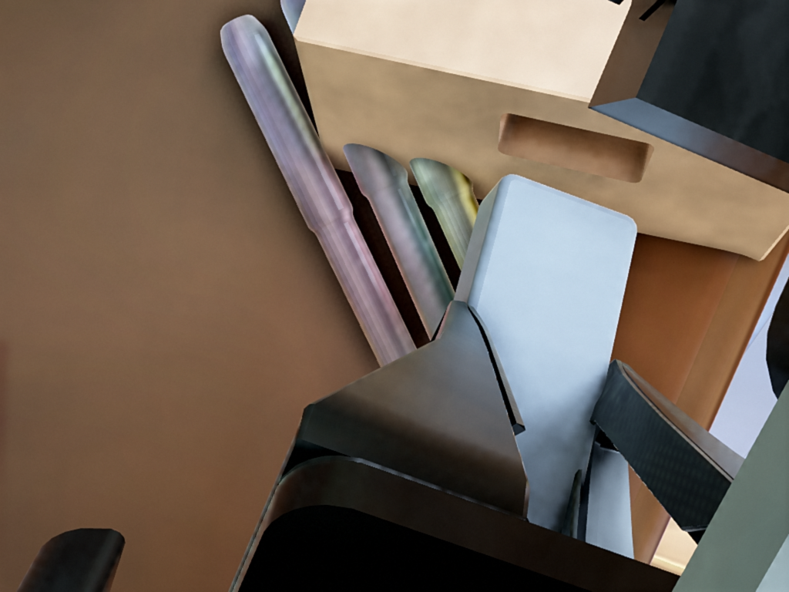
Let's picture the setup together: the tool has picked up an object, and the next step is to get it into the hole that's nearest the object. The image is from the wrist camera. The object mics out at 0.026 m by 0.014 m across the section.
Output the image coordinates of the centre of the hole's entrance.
(572, 149)
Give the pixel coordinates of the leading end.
(559, 207)
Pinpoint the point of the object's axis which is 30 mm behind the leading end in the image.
(521, 362)
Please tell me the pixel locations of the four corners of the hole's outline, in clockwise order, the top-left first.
(501, 111), (656, 145), (639, 184), (497, 152)
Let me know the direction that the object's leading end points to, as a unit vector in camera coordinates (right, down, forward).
[0.27, -0.91, 0.32]
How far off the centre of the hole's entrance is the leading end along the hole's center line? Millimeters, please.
9.4 mm
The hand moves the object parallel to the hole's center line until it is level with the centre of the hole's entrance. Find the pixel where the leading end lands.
(570, 161)
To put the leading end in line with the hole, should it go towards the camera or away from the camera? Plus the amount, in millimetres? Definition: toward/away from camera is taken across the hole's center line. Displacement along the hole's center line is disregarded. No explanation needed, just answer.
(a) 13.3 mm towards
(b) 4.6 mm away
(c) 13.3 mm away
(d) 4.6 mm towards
d
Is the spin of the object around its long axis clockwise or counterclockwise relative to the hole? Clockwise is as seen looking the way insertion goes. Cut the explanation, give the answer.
Clockwise
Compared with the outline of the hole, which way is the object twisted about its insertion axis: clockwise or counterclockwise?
It's twisted clockwise.
